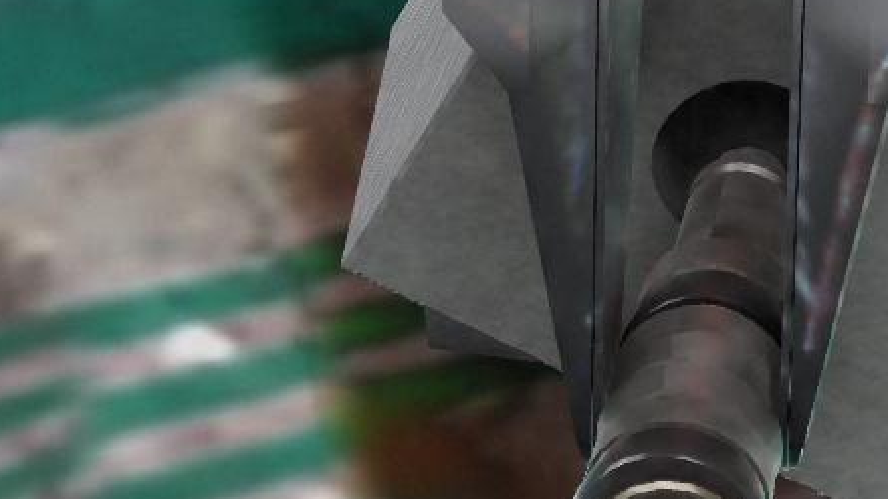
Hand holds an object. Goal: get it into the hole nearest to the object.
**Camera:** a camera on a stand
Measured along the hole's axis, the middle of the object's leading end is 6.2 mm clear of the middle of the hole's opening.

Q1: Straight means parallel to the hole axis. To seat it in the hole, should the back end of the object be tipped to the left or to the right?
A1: right
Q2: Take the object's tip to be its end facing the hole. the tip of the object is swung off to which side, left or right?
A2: right
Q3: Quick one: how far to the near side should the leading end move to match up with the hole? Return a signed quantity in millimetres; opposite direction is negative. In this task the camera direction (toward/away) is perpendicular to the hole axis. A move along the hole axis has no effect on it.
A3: -2
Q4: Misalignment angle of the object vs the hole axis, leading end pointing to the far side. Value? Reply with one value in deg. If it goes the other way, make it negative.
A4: 3
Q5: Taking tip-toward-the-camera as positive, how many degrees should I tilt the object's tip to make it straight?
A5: 3 degrees
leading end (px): [749, 181]
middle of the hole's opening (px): [746, 164]
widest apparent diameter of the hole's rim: 189 px
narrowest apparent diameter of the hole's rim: 164 px
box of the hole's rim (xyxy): [652, 81, 840, 245]
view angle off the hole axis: 29 degrees
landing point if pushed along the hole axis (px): [748, 147]
